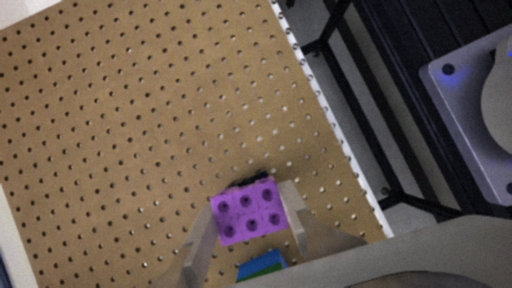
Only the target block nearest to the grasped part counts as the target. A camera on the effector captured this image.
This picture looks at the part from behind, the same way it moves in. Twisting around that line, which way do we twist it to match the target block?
Counterclockwise.
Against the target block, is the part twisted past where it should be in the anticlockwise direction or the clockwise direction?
clockwise
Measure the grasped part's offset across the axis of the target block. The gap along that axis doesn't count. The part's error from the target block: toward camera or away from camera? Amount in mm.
Away from camera, 2.4 mm.
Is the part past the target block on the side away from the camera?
Yes
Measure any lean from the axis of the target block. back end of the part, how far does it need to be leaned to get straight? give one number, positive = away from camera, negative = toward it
+4°
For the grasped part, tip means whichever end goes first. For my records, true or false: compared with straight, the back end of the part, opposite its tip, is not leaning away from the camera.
True
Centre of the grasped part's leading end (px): [251, 201]
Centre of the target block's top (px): [251, 195]
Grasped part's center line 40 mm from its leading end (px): [248, 213]
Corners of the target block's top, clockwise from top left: [222, 189], [265, 169], [280, 201], [237, 220]
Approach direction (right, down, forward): [0.05, 0.03, 1.00]
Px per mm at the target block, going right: 0.8
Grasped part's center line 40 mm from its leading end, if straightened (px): [248, 216]
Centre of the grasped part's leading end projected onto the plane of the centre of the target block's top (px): [252, 197]
